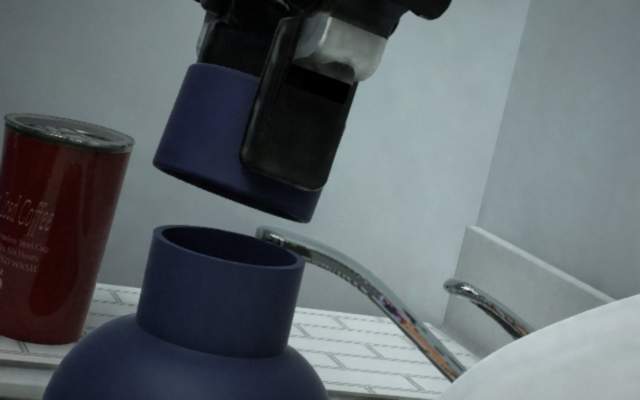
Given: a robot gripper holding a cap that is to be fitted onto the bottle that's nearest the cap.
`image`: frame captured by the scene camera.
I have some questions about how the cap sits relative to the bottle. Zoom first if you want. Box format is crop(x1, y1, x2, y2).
crop(130, 60, 410, 340)
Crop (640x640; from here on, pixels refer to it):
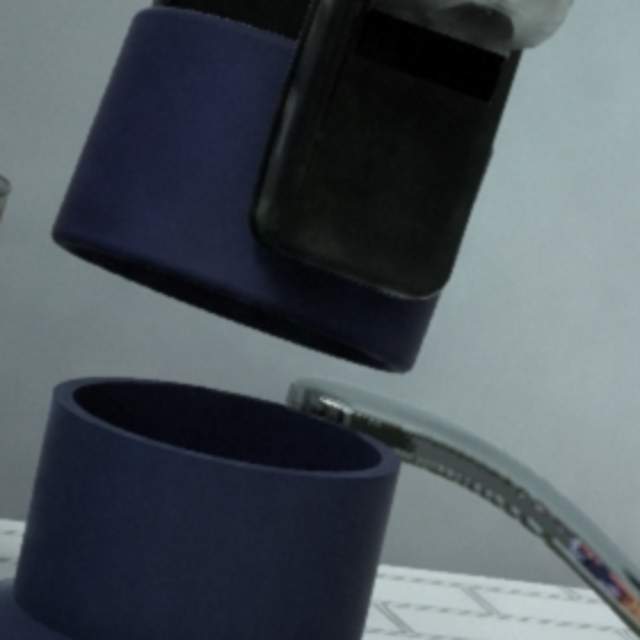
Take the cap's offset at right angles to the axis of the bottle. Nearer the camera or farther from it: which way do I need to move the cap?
Nearer the camera.
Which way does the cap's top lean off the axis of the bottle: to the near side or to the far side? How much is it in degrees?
far side, 13 degrees
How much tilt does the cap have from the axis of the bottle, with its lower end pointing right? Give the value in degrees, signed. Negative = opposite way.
-9
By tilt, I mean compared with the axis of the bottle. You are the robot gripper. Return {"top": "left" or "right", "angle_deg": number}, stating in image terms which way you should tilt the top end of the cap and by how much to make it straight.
{"top": "left", "angle_deg": 9}
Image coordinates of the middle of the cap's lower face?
(229, 309)
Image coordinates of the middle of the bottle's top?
(228, 425)
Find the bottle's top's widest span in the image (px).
356 px
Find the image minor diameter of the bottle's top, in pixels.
71 px
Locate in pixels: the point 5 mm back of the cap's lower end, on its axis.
(245, 266)
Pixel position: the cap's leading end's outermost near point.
(237, 299)
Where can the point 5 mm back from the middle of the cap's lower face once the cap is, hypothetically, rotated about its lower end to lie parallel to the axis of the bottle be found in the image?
(238, 265)
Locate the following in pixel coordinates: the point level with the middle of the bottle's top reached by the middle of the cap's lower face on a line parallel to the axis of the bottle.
(214, 378)
